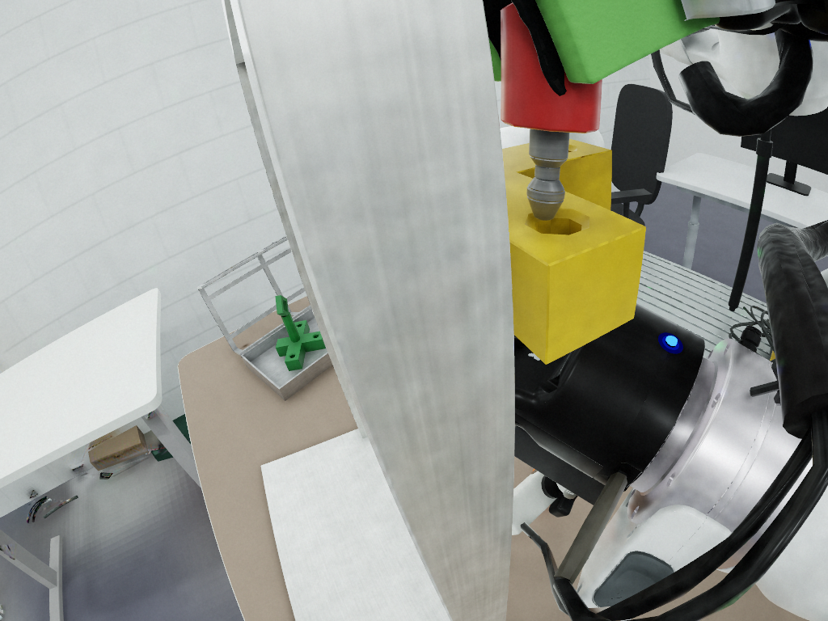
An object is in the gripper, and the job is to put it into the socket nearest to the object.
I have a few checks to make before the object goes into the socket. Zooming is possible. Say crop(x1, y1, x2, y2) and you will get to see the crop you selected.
crop(450, 50, 680, 280)
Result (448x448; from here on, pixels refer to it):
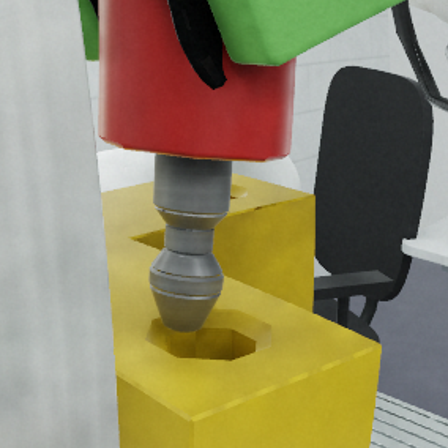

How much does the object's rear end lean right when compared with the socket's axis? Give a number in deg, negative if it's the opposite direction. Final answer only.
6

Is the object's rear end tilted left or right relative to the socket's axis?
right

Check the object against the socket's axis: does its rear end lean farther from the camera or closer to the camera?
farther

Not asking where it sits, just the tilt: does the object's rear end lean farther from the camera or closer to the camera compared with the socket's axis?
farther

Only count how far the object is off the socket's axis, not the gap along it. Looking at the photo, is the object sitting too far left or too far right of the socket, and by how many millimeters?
Too far left, 3 mm

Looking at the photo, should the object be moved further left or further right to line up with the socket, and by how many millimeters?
Further right, 3 mm
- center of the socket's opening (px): (209, 332)
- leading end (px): (182, 327)
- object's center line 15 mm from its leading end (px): (193, 171)
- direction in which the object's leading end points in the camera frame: [0.03, 0.85, 0.52]
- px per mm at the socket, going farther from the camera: 4.2

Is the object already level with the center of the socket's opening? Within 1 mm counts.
yes
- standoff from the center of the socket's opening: 1 mm
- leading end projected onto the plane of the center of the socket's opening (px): (182, 335)
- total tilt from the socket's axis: 9 degrees
